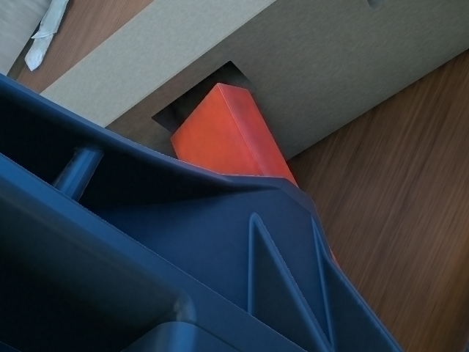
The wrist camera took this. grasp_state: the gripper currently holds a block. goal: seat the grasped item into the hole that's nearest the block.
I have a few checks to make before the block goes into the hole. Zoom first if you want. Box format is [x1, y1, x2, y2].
[110, 30, 290, 210]
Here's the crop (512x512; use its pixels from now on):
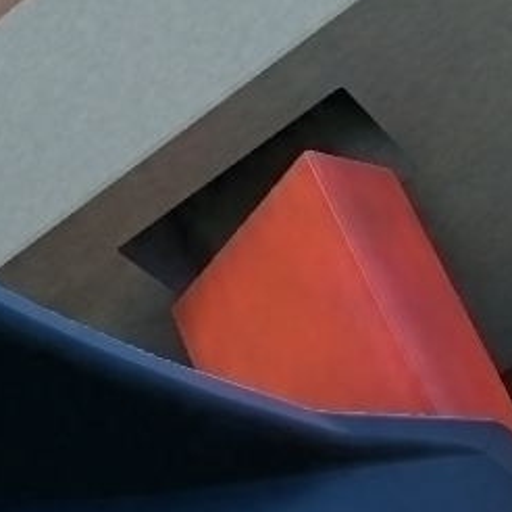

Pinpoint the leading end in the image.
(278, 239)

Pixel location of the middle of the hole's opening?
(269, 208)

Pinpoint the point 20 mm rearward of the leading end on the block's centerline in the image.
(343, 381)

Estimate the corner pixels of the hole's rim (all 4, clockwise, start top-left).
(115, 249), (342, 85), (420, 169), (207, 315)

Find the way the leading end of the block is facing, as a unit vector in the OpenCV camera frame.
[-0.38, -0.83, 0.42]

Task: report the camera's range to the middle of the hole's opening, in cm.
16.1 cm

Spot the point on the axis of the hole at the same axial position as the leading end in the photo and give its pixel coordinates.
(281, 240)

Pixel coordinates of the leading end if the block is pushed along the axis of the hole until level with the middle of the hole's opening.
(266, 208)

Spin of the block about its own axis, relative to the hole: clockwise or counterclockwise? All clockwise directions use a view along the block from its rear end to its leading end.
Counterclockwise

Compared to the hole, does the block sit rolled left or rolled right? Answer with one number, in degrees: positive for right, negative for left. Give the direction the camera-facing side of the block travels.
-21

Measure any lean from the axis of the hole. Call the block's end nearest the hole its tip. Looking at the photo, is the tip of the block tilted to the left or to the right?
To the left.

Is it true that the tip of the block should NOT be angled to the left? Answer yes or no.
yes

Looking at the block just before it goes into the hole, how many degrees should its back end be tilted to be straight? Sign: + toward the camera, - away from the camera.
+9°

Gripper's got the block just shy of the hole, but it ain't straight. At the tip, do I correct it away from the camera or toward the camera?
Away

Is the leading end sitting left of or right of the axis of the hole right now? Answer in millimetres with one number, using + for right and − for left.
-0.3

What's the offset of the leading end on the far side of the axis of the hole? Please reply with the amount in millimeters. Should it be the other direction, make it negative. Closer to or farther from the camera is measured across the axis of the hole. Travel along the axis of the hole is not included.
-0.3
